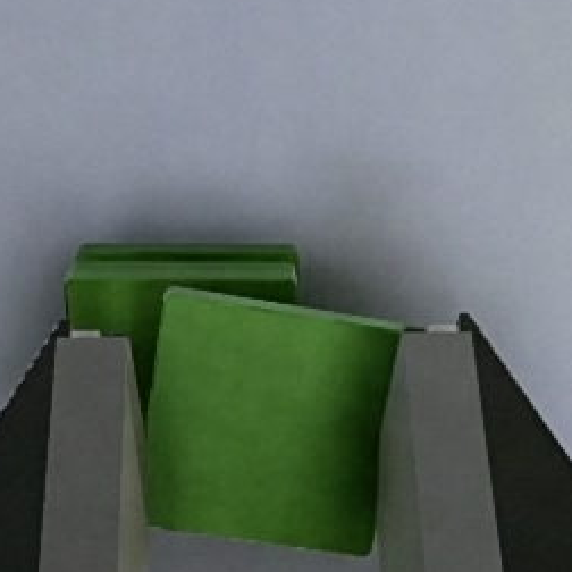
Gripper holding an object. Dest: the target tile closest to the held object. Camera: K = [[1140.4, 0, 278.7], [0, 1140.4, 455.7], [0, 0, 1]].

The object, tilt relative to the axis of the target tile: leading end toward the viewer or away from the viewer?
away

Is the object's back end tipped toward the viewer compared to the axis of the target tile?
yes

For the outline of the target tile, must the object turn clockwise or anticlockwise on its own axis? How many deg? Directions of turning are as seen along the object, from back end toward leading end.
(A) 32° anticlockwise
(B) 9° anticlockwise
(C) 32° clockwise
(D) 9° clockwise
B

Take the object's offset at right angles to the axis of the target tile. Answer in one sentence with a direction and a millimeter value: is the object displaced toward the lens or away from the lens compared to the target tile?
It is displaced 3.1 mm toward the lens.

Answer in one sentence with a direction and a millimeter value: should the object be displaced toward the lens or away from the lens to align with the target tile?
It should be displaced 3.1 mm away from the lens.

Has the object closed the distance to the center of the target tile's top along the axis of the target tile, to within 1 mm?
no
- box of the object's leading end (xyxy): [133, 284, 420, 545]
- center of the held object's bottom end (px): [272, 422]
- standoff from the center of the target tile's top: 14.7 mm
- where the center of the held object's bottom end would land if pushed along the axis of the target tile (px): [267, 358]
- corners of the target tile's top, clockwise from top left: [61, 278], [298, 278], [292, 476], [78, 478]

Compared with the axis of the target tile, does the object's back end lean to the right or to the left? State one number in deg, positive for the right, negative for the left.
-1

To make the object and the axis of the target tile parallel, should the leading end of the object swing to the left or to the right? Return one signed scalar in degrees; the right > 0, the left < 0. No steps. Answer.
-1
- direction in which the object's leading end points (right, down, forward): [-0.04, -0.43, 0.90]
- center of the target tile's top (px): [183, 383]

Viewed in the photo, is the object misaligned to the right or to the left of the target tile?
Right

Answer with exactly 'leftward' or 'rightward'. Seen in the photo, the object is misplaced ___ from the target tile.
rightward

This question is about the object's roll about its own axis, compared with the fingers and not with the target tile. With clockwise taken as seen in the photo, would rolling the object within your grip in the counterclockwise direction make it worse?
No

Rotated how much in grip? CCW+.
-10°
